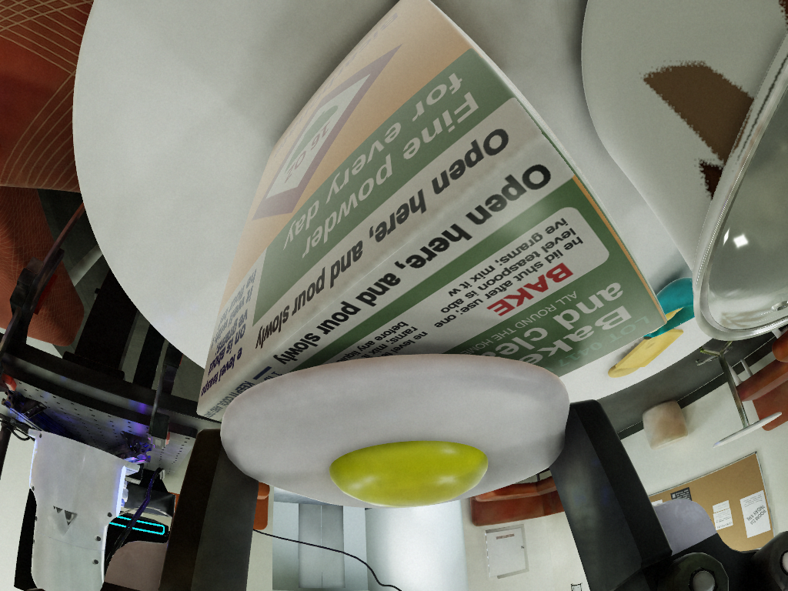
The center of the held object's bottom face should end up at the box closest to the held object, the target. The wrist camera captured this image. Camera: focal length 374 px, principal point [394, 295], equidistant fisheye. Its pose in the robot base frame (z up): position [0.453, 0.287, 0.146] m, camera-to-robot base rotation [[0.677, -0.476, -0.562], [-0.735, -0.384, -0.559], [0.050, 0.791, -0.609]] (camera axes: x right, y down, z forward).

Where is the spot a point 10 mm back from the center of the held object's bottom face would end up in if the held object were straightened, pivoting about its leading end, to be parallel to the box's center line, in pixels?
[409, 496]
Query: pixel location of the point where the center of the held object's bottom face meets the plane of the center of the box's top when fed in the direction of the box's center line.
[404, 414]
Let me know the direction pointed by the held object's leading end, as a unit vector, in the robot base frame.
[-0.12, -0.10, -0.99]
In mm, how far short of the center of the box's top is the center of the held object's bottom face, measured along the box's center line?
8 mm
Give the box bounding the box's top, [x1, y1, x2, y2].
[192, 125, 669, 455]
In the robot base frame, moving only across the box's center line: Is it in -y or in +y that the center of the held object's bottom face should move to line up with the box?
+y
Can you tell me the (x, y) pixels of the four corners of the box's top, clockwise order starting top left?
[192, 416], [549, 125], [669, 325], [356, 455]
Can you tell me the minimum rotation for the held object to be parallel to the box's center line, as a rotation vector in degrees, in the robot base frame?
[6, -7, 0]
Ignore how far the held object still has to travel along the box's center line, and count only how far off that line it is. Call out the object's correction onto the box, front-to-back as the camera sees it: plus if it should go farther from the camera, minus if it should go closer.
-13 mm
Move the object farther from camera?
No
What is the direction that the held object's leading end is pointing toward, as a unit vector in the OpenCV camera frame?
[-0.05, -0.68, 0.73]
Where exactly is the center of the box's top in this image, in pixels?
[397, 390]
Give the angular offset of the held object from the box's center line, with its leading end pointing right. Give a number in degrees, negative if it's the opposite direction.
-1
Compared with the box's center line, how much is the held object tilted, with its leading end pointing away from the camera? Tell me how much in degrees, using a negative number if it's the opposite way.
9
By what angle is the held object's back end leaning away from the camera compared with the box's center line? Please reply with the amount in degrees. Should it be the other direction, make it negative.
-9
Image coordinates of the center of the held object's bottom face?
[406, 449]
